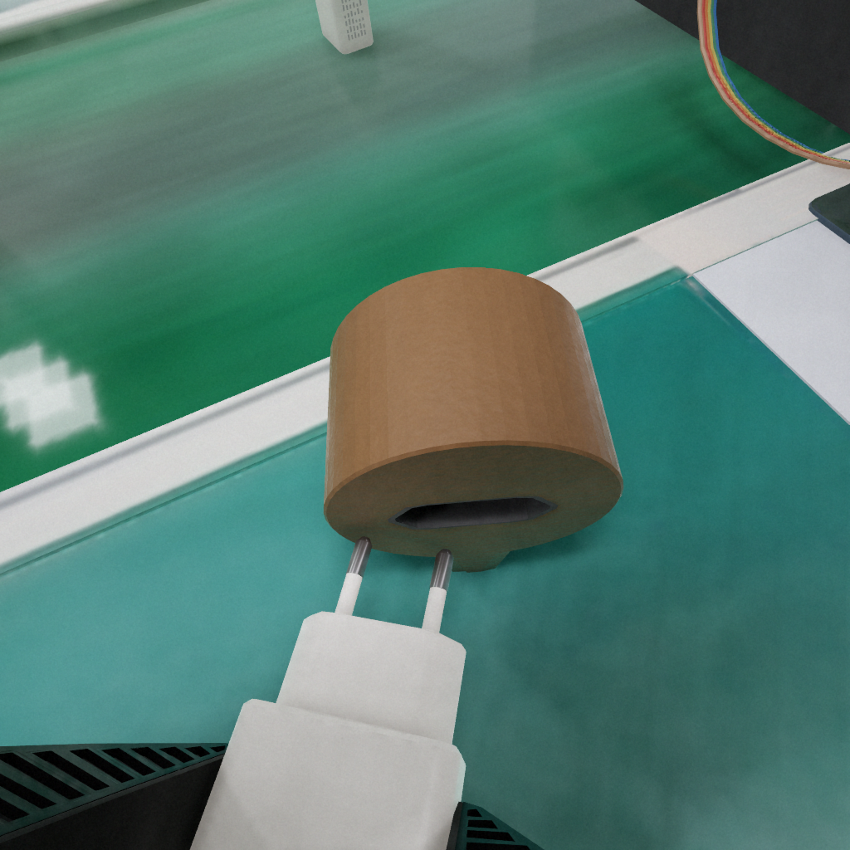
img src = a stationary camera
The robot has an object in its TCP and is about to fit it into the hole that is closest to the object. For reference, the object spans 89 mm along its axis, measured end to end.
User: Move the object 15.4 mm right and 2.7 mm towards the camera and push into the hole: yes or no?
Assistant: No. Tilt the object's tail end 14.6 degrees right and 6.4 degrees away from the camera, pivoting on its leading end. Then make that move, and slide it straight in.
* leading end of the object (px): (405, 544)
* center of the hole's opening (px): (472, 513)
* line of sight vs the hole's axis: 69.3 degrees
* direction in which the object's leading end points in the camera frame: [0.20, -0.79, 0.58]
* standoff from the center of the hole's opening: 5.1 mm
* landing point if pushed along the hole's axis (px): (404, 522)
